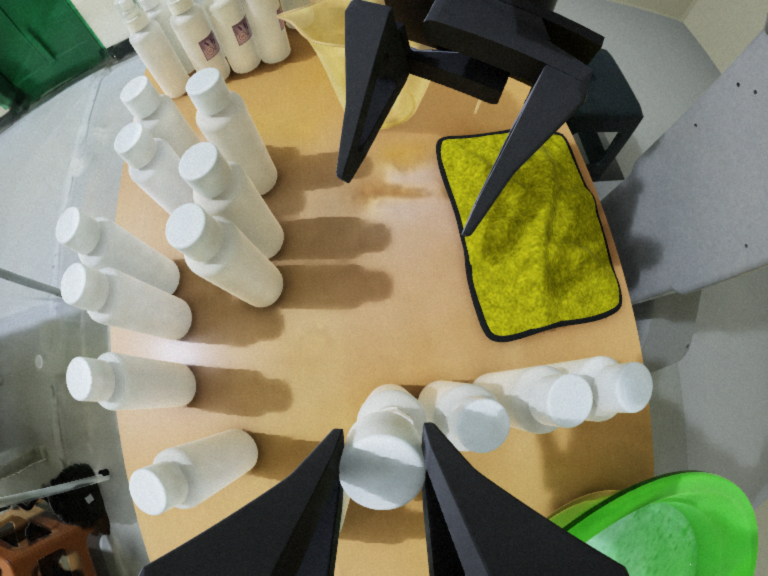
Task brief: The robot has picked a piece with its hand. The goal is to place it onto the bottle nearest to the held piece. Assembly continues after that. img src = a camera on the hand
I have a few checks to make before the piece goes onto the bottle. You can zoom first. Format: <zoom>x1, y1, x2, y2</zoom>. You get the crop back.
<zoom>330, 360, 480, 510</zoom>
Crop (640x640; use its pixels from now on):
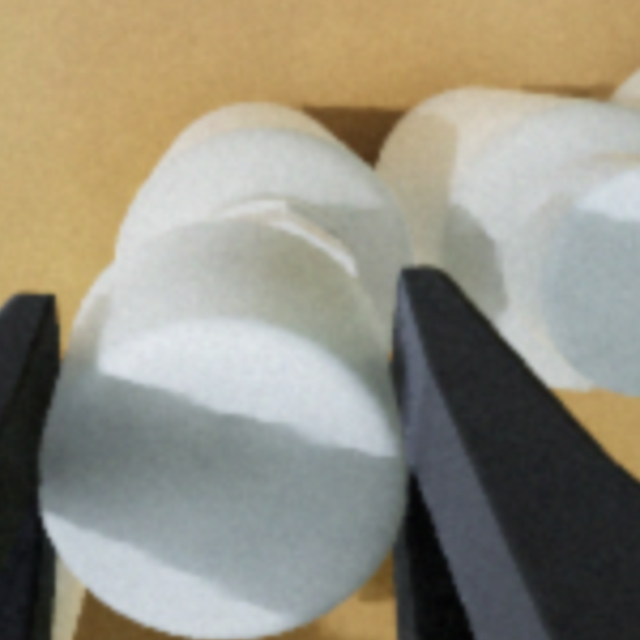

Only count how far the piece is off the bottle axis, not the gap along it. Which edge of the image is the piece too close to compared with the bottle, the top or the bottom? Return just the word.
top

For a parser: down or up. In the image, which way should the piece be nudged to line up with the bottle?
down

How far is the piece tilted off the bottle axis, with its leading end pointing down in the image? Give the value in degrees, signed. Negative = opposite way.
-11

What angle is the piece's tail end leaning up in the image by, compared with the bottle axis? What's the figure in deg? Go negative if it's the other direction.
-11

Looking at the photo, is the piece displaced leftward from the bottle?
Yes
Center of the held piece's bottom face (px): [227, 366]
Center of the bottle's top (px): [270, 315]
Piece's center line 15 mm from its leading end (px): [224, 445]
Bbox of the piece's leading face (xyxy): [68, 217, 387, 504]
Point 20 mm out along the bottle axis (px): [275, 351]

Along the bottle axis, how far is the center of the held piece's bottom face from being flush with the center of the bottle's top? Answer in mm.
Can't tell exactly from nearly end-on: probably 29 to 46 mm. A look from the side would settle it.
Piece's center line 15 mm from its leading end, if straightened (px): [226, 408]
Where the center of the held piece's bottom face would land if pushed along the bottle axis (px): [229, 298]
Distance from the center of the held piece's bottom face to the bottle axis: 4.5 mm
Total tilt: 11 degrees
